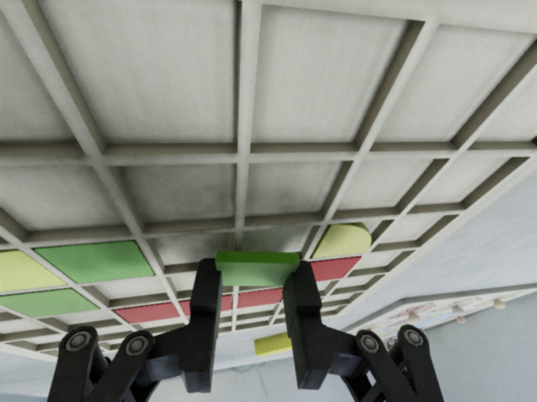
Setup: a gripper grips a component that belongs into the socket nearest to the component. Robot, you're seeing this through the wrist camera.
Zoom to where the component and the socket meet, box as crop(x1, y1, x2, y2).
crop(160, 120, 390, 350)
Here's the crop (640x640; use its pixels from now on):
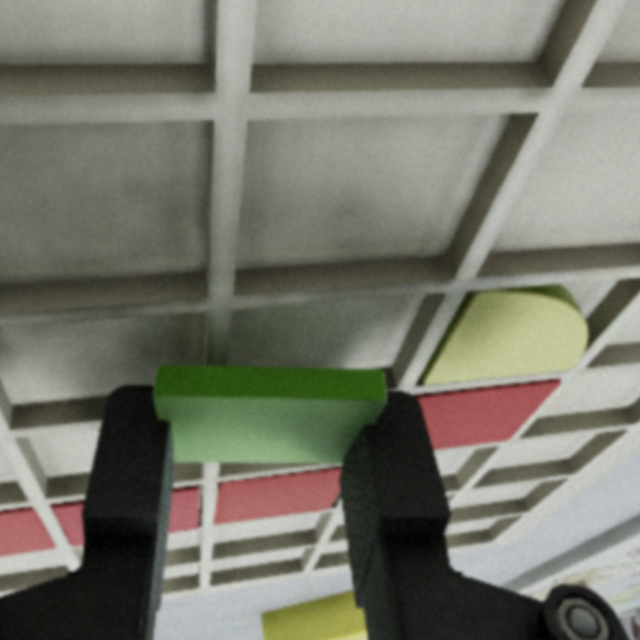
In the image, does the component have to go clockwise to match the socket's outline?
Yes.
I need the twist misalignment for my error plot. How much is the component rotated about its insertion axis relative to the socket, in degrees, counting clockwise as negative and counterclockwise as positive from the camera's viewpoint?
2.0°
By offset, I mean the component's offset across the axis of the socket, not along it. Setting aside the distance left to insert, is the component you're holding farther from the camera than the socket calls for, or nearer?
Nearer
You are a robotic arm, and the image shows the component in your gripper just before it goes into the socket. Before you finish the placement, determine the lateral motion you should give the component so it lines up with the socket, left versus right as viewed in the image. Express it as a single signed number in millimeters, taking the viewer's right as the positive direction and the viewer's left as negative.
+8.9 mm
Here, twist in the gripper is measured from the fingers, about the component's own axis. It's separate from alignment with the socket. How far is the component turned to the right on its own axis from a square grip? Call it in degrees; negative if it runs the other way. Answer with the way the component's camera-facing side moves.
-1.7
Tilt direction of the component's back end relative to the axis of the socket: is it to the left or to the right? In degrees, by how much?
Left, 8.9°
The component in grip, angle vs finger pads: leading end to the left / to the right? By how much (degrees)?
0.0°
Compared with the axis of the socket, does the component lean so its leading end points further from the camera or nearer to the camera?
Nearer
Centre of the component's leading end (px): (266, 406)
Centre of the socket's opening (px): (326, 354)
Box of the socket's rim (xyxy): [223, 292, 448, 407]
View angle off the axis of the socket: 63.5°
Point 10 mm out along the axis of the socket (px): (341, 425)
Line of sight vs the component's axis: 70.8°
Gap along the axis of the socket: 6.1 mm
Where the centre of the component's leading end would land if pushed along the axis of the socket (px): (260, 363)
